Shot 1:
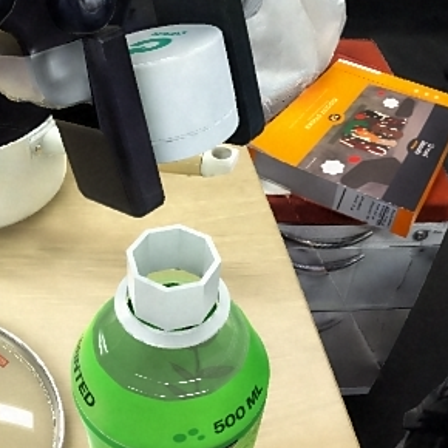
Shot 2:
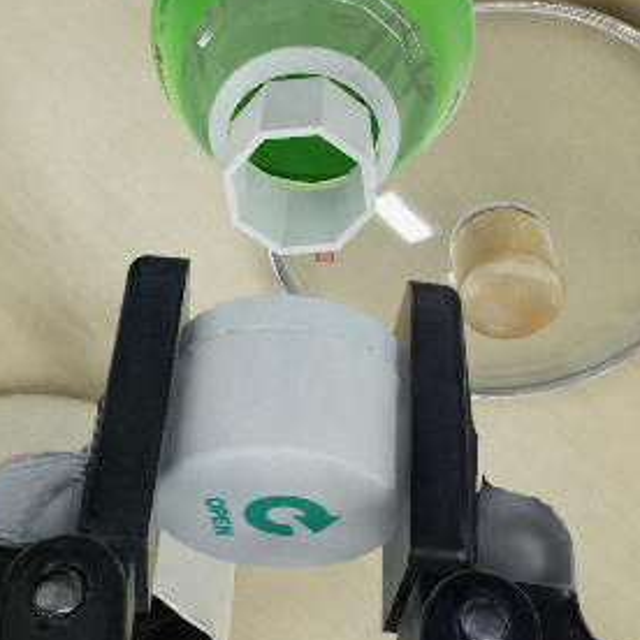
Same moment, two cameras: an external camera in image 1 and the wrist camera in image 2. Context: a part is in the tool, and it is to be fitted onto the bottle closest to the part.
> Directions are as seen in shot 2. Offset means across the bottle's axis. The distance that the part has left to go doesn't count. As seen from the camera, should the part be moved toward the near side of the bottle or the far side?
near

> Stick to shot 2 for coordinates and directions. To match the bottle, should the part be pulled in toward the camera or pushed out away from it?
Pulled in

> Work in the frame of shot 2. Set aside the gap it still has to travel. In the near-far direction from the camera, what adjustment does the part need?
Move it nearer the camera.

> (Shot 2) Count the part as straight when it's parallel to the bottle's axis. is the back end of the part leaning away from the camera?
yes

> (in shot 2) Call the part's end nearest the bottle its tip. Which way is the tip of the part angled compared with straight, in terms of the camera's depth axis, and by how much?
Toward the camera, 17°
